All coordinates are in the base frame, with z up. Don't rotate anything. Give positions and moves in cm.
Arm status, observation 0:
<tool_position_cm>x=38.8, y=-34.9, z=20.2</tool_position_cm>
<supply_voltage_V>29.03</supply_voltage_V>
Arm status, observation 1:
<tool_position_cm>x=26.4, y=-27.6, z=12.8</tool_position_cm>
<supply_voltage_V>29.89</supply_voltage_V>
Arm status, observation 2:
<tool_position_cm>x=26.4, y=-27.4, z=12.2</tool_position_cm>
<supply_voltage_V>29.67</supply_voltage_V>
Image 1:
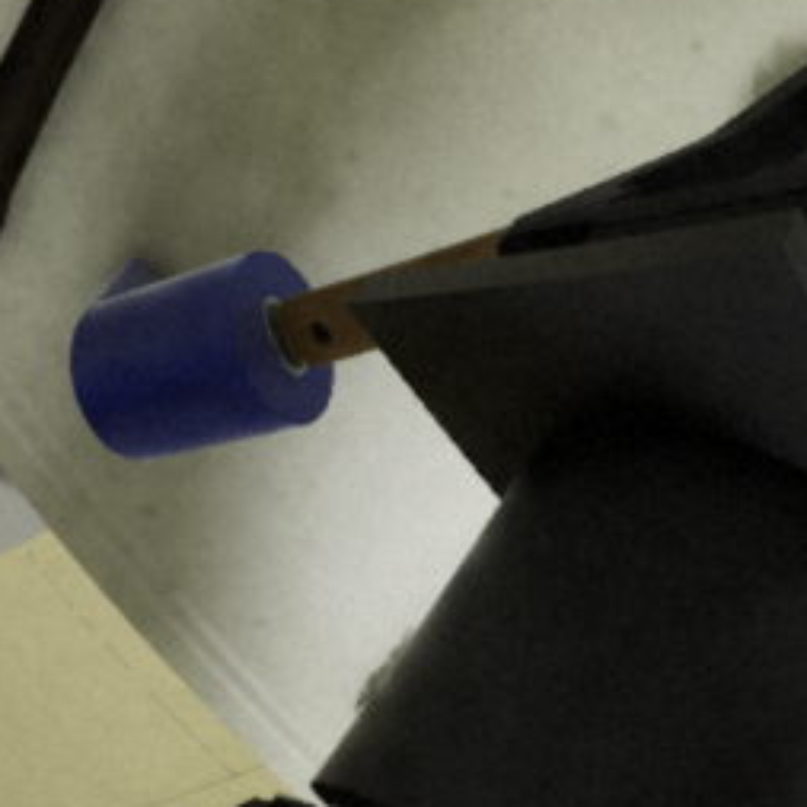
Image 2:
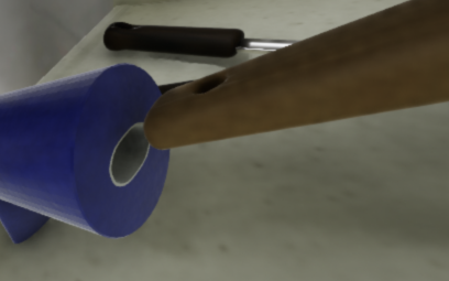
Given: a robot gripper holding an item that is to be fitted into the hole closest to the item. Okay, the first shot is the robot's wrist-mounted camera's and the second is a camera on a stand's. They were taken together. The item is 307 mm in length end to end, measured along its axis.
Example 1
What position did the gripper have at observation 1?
x=26.4, y=-27.6, z=12.8
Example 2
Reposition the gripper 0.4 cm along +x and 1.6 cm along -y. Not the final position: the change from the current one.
x=0.4, y=-1.6, z=0.0
